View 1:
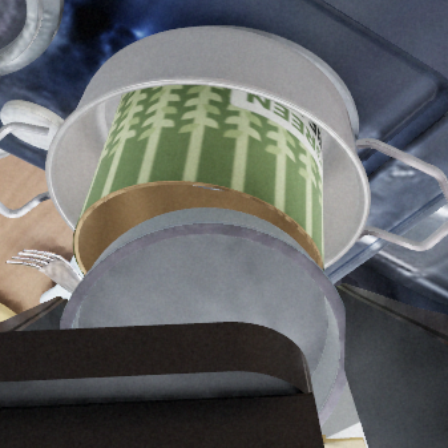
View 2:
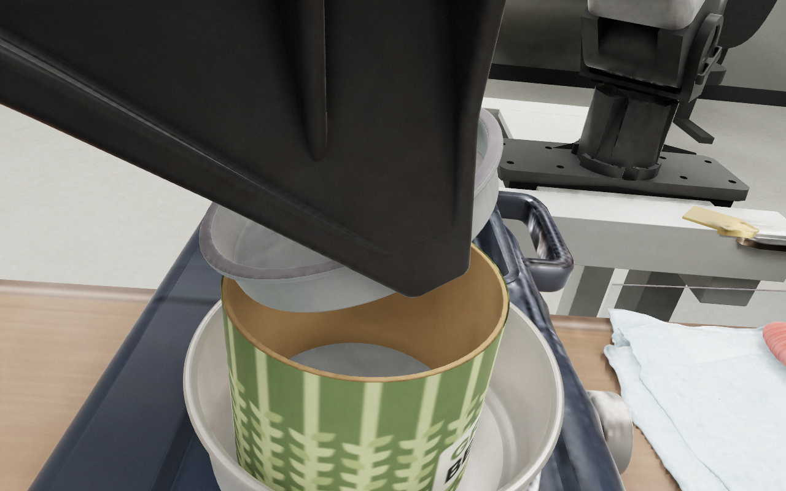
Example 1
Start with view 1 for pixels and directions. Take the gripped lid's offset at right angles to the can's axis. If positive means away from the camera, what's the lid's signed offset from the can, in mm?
-0.7 mm

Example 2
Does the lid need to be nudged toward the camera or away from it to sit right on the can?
Away from it

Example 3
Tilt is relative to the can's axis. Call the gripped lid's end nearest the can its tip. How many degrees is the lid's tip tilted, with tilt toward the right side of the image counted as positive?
-7°

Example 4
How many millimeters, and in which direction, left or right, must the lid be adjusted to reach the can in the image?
3.7 mm, left

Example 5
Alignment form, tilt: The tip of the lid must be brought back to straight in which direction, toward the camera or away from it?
The tip must be brought back 23° toward the camera.

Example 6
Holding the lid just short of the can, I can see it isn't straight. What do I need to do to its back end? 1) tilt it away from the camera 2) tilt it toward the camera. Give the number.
1
